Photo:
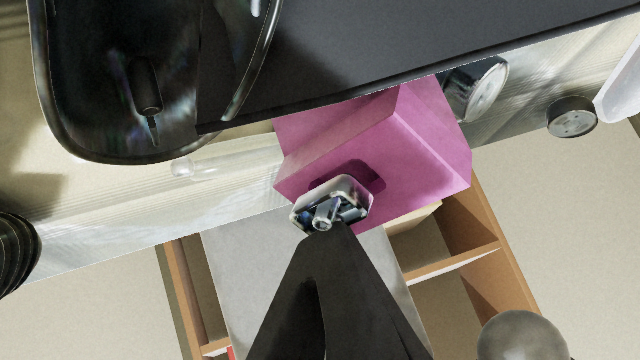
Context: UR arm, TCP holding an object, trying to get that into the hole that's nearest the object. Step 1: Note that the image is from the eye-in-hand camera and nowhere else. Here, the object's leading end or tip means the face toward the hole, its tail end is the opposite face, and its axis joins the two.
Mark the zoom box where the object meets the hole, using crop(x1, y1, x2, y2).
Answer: crop(260, 110, 440, 290)
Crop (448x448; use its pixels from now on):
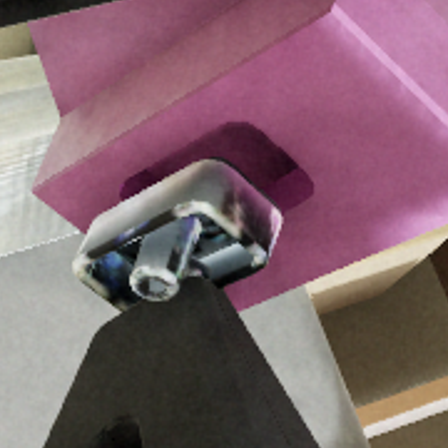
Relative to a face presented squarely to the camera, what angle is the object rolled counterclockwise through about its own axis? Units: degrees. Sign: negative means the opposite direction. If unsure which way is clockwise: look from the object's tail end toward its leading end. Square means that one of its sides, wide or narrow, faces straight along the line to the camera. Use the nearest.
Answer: -35
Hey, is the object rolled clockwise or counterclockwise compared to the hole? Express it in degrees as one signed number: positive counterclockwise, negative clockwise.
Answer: -1
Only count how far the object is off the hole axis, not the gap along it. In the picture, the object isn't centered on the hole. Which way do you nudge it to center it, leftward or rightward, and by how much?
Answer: Rightward, 2 mm
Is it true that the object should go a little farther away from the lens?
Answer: Yes
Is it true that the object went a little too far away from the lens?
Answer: No
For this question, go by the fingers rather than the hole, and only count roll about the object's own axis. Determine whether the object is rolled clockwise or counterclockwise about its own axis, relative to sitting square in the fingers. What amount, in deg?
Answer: 0°
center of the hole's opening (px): (215, 191)
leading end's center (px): (184, 215)
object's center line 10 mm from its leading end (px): (162, 296)
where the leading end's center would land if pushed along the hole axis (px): (198, 169)
